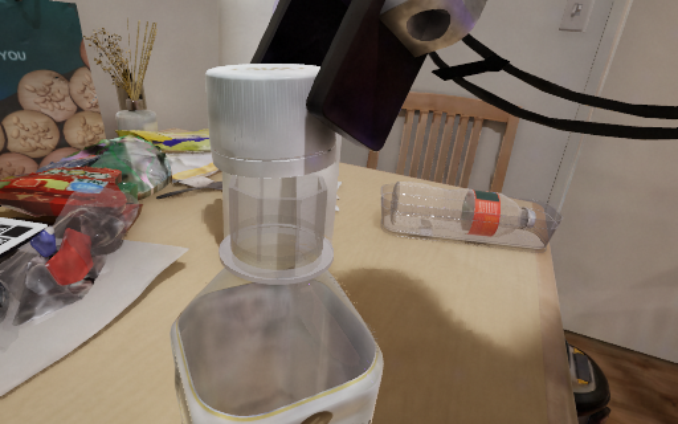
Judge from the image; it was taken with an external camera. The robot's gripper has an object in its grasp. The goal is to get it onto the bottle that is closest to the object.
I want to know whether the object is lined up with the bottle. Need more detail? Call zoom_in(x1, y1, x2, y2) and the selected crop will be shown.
zoom_in(190, 60, 380, 250)
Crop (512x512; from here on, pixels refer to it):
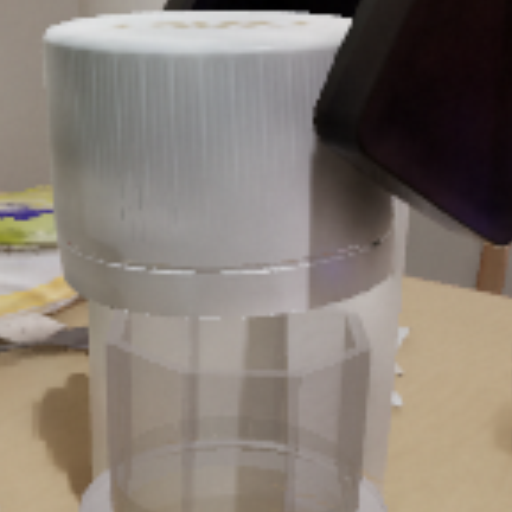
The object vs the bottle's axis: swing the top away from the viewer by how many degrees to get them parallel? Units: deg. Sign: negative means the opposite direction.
+1
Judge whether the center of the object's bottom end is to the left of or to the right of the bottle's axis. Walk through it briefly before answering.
Leading end at [232, 260], bottle at [240, 327]
Gap along the axis ≈ 6.4 mm
Pushed straight on, it lands at [230, 322]
Its miss has a component of 10.5 px to the left
Scale that way ≈ 10.18 px/mm
Offset = 10.5 / 10.18 = 1.0 mm
Answer: left
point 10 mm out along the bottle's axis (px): [243, 228]
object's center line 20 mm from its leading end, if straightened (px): [237, 45]
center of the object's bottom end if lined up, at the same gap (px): [242, 264]
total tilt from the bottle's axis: 5°
